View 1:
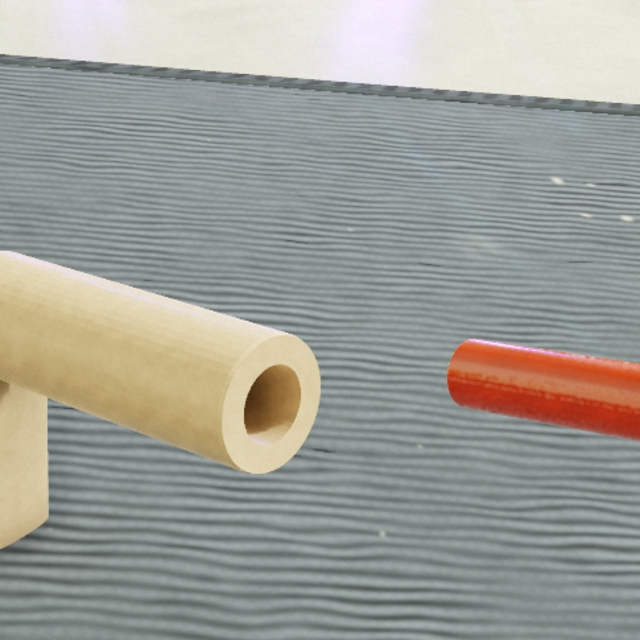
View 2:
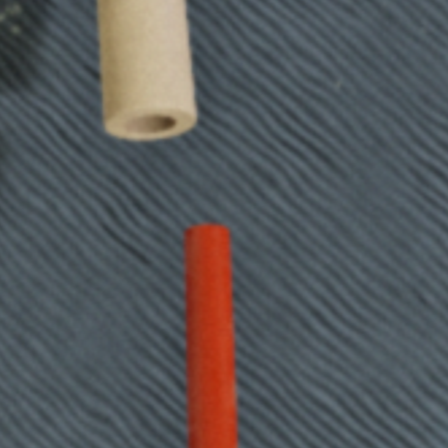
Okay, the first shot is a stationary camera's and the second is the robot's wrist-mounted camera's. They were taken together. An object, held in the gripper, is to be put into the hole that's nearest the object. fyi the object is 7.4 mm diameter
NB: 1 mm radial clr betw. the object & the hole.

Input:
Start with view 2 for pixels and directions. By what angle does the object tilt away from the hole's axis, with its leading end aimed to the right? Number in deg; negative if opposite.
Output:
+4
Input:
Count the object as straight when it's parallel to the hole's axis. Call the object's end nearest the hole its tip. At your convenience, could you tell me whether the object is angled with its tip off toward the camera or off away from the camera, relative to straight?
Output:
Away
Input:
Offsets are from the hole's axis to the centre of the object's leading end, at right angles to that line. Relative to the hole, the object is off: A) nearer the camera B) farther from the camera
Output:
A
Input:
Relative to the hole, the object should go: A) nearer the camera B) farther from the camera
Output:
B
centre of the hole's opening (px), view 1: [272, 404]
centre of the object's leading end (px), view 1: [469, 373]
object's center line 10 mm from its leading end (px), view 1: [543, 386]
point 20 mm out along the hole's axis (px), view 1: [411, 451]
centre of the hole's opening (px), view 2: [150, 124]
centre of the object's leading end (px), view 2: [206, 232]
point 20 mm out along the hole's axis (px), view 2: [159, 234]
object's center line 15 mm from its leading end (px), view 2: [209, 321]
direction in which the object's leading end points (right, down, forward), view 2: [-0.02, -0.82, 0.57]
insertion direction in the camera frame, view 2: [-0.09, -0.89, 0.46]
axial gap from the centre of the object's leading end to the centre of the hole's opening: 21.8 mm
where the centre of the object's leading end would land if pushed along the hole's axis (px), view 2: [194, 107]
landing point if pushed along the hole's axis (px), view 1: [316, 328]
